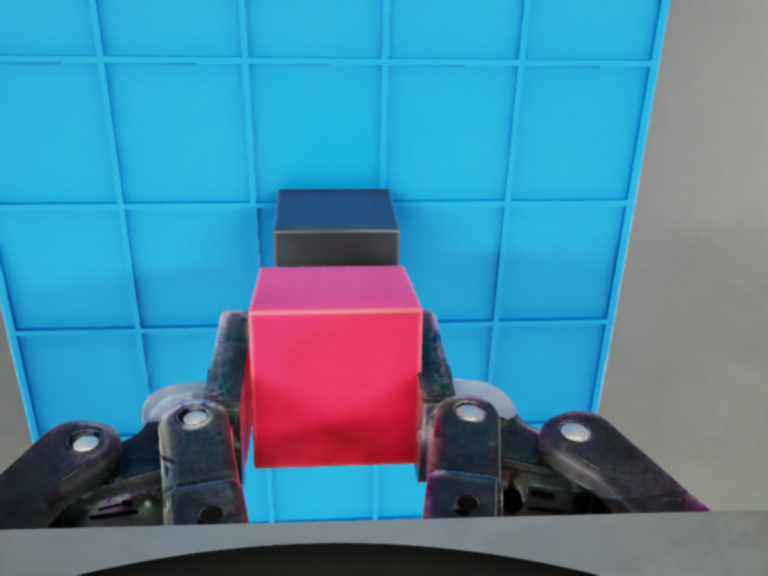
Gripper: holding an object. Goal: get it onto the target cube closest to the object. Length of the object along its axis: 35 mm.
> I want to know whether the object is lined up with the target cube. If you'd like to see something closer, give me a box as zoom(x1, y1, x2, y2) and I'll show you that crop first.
zoom(110, 120, 510, 520)
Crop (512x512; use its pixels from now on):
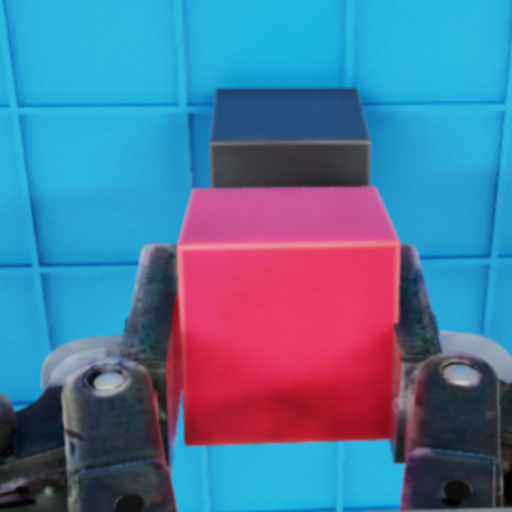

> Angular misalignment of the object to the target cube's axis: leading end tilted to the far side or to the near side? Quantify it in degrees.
Far side, 10 deg

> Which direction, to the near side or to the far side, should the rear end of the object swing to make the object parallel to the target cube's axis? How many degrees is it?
Far side, 10 deg

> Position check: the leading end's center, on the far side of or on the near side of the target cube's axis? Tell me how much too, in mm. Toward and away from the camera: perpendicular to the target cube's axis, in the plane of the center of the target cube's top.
Near side, 2 mm

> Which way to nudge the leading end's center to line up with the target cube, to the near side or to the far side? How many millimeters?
Far side, 2 mm

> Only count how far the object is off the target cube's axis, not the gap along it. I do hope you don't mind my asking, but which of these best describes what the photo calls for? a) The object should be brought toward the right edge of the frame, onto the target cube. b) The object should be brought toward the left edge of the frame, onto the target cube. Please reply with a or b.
a

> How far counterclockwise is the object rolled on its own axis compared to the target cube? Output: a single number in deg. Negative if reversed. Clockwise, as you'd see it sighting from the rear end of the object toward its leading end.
0

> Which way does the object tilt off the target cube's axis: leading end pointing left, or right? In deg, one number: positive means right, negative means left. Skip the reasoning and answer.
-1
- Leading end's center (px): (285, 273)
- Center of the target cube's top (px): (290, 214)
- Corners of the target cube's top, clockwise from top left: (207, 141), (372, 140), (367, 281), (213, 284)
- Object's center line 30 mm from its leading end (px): (289, 334)
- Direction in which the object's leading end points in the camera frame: [-0.09, -0.28, 0.96]
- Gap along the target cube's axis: 30 mm
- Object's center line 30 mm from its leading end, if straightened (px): (289, 363)
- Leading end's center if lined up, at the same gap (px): (294, 281)
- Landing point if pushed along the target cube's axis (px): (282, 206)
